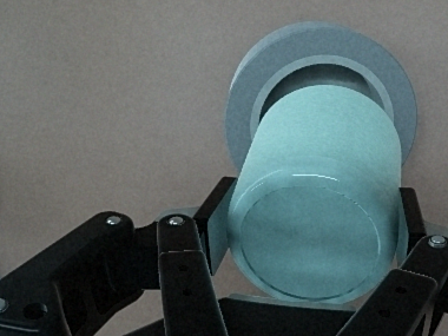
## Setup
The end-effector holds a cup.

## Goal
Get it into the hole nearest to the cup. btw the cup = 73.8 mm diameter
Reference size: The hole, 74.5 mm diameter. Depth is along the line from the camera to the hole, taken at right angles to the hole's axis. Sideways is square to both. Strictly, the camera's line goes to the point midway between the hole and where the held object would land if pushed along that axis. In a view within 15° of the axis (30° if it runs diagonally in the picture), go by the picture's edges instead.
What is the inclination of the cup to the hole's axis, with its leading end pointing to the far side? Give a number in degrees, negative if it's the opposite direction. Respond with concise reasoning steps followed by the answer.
Leading end at [326, 157]
50 mm back along its center line: [317, 204]
If it were straight, that would be at [346, 205]
The difference has a component of 10.1 px to the near side
At about 2.19 px/mm, that's 10.1 / 2.19 = 4.6 mm
Its rear end leans asin(4.6 / 50) = 5° that way, so its leading end points to the far side
Answer: 5
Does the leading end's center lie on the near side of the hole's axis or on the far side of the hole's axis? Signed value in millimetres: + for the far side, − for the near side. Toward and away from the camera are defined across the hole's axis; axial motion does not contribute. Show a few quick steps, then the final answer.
Leading end at [326, 157], hole at [323, 127]
Gap along the axis ≈ 37.0 mm
Pushed straight in, it lands at [317, 132]
Its miss has a component of 2.6 px to the far side
Scale that way ≈ 1.62 px/mm
Offset = 2.6 / 1.62 = 1.6 mm
Answer: 1.6
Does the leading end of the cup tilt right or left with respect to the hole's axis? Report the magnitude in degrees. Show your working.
Leading end at [326, 157]
50 mm back along its center line: [317, 204]
If it were straight, that would be at [346, 205]
The difference has a component of 25.9 px left
At about 2.55 px/mm, that's 25.9 / 2.55 = 10.2 mm
Its rear end leans asin(10.2 / 50) = 12° that way, so its leading end points right
Answer: Right, 12 deg
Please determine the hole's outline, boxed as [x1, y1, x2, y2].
[258, 63, 386, 185]
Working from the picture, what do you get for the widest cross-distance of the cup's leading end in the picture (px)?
148 px
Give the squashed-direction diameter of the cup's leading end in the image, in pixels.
135 px
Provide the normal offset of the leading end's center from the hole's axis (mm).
5.0 mm
